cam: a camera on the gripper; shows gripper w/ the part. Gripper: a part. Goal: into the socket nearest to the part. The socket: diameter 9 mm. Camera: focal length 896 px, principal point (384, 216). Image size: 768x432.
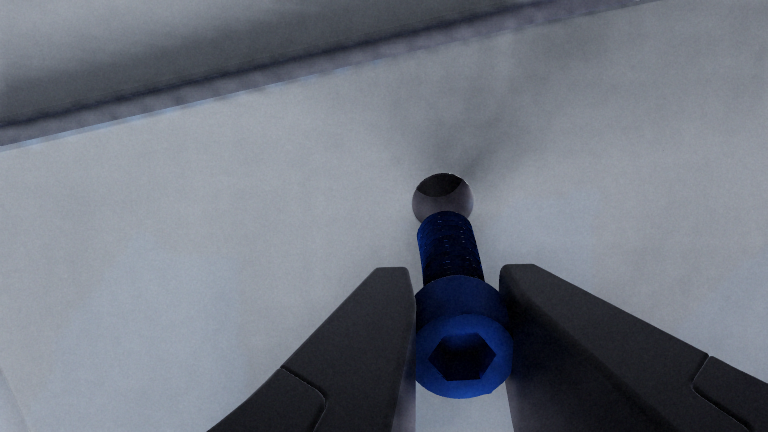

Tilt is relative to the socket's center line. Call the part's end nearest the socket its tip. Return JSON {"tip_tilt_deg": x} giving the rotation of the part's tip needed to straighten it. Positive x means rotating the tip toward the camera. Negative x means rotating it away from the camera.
{"tip_tilt_deg": -7}
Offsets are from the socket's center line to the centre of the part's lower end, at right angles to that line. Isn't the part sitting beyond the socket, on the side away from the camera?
Yes
